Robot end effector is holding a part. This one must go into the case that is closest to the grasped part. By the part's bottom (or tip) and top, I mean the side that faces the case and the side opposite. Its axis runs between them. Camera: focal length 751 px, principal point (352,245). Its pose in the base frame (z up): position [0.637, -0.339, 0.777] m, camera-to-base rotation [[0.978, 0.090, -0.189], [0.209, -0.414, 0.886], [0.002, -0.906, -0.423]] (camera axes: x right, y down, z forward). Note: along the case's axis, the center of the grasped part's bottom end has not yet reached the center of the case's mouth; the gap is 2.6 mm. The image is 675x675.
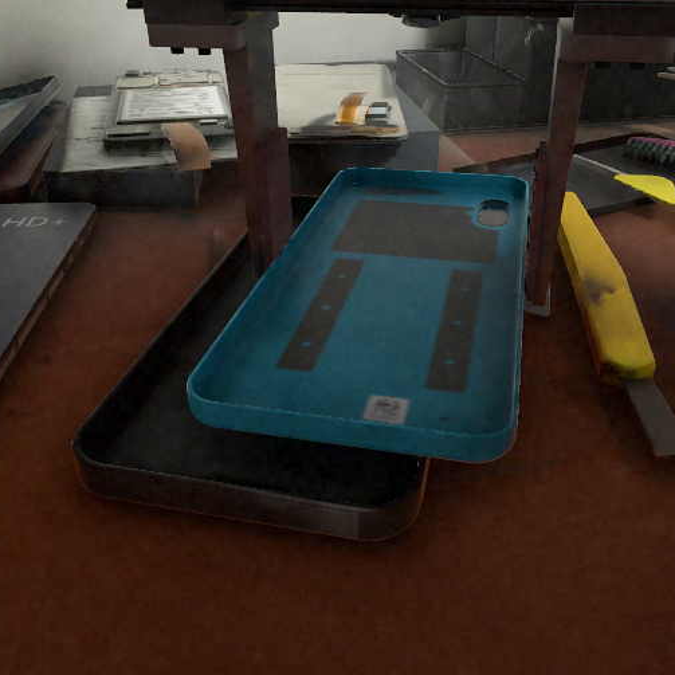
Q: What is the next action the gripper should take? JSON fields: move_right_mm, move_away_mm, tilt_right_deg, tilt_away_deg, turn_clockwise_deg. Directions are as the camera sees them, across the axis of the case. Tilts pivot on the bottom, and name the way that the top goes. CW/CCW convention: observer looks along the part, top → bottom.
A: {"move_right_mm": -24.3, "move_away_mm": -6.9, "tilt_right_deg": 1, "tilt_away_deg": 0, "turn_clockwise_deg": -1}
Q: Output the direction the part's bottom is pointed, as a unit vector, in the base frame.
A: [0.02, 0.00, -1.00]
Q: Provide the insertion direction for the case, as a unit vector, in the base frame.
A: [0.00, 0.00, -1.00]
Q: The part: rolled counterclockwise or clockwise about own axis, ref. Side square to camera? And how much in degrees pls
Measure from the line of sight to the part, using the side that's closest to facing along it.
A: Clockwise, 9 degrees
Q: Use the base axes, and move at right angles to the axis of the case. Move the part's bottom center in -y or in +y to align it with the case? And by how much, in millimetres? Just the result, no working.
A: -y, 12 mm
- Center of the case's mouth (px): (322,298)
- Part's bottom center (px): (399,281)
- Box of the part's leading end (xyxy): [179, 185, 526, 473]
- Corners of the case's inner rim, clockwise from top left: (280,194), (468,209), (409,512), (60,456)
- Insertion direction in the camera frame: [0.00, 0.91, 0.42]
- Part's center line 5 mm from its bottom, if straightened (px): (400,267)
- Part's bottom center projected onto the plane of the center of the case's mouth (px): (399,288)
